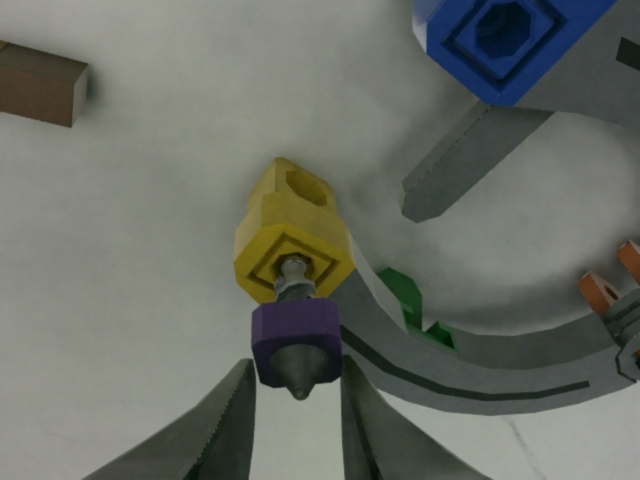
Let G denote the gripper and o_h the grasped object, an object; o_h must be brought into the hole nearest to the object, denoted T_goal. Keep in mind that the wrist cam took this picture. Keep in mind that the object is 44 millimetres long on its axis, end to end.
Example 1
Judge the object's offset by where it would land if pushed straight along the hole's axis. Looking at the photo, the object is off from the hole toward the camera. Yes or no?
Yes

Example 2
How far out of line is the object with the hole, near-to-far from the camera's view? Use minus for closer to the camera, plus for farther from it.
-4.4 mm

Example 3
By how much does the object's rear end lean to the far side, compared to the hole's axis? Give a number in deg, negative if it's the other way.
4

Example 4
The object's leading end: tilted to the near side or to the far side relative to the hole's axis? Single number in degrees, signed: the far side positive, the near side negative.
-4
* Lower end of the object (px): [293, 261]
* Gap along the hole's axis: 1.2 mm
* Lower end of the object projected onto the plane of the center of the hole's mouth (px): [293, 258]
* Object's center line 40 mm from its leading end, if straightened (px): [297, 375]
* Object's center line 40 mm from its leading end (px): [300, 383]
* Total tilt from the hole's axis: 5 deg
